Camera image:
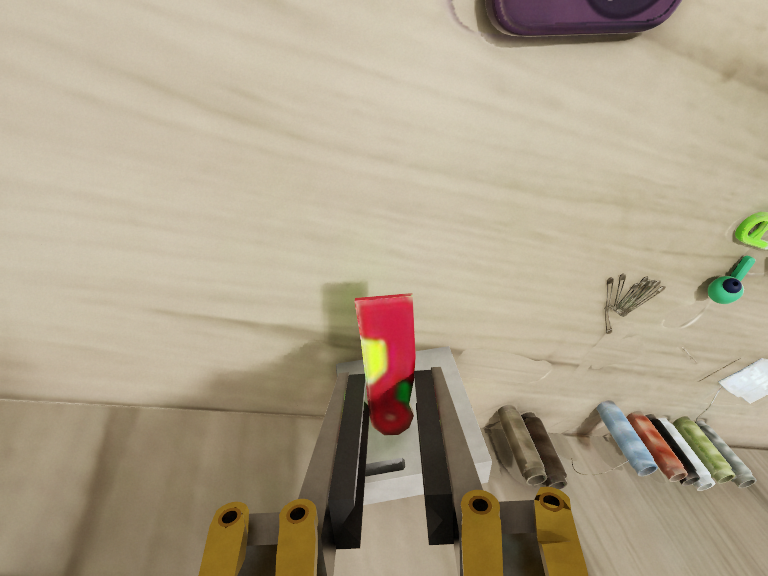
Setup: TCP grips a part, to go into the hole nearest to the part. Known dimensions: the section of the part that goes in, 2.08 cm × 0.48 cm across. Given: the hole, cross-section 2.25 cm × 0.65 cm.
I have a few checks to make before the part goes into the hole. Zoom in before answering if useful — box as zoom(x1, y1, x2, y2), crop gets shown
zoom(200, 260, 470, 530)
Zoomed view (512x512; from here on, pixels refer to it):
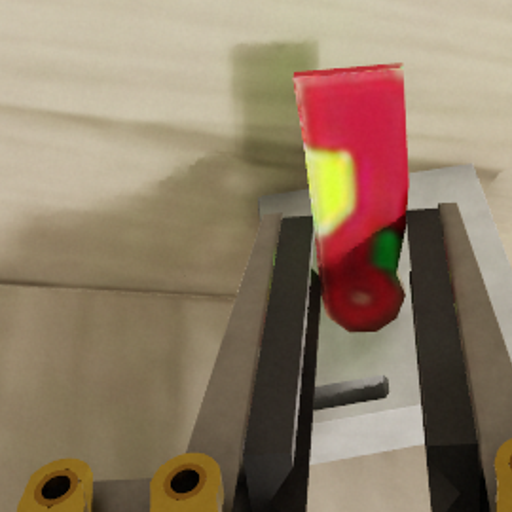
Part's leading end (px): (366, 328)
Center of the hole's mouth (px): (347, 392)
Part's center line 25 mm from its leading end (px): (359, 247)
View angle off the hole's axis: 28 deg
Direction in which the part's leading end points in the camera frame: [0.07, 0.91, 0.41]
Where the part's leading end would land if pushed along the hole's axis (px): (370, 379)
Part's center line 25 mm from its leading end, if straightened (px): (361, 267)
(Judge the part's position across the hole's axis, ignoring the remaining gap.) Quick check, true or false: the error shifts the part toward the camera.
False
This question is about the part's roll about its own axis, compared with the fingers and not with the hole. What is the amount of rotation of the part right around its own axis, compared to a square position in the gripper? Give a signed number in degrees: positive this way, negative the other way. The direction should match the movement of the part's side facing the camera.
6
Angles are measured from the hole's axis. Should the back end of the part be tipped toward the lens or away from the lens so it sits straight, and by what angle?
Toward the lens, 15°
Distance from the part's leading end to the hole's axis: 7 mm
